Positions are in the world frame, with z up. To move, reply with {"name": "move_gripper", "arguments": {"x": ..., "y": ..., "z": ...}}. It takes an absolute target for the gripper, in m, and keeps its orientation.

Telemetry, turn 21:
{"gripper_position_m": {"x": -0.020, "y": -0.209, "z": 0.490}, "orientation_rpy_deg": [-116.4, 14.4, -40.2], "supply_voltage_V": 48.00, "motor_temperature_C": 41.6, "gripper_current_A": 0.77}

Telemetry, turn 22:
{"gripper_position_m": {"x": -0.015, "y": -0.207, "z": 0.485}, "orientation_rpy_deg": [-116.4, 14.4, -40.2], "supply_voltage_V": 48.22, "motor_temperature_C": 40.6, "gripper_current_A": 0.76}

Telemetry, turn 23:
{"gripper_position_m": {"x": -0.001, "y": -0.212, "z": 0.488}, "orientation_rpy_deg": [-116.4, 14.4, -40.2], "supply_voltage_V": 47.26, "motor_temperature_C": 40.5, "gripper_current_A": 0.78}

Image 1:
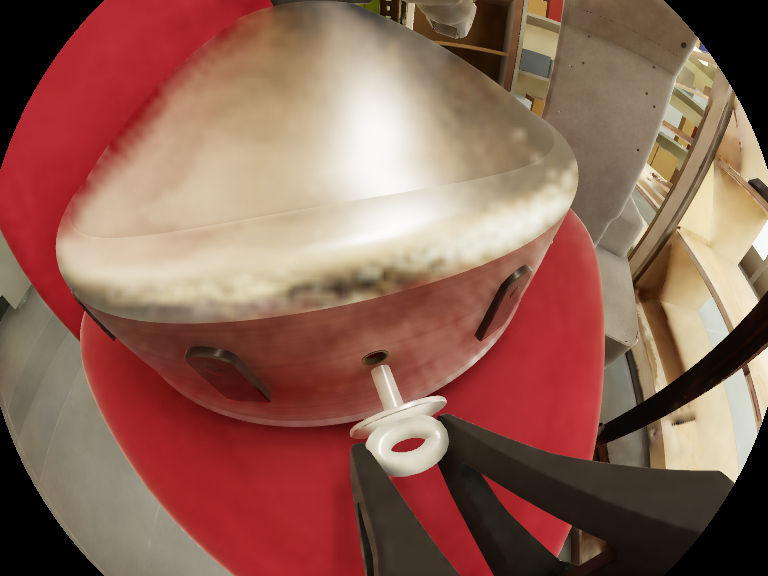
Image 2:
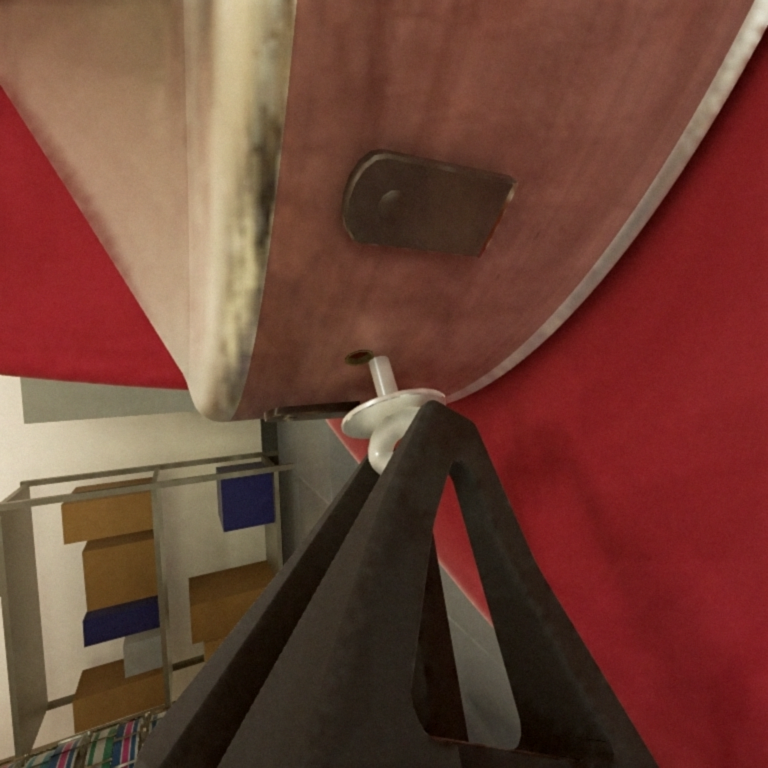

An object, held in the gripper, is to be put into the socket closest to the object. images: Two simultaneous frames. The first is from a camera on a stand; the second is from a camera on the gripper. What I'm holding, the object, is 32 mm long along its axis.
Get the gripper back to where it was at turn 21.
{"name": "move_gripper", "arguments": {"x": -0.020, "y": -0.209, "z": 0.490}}
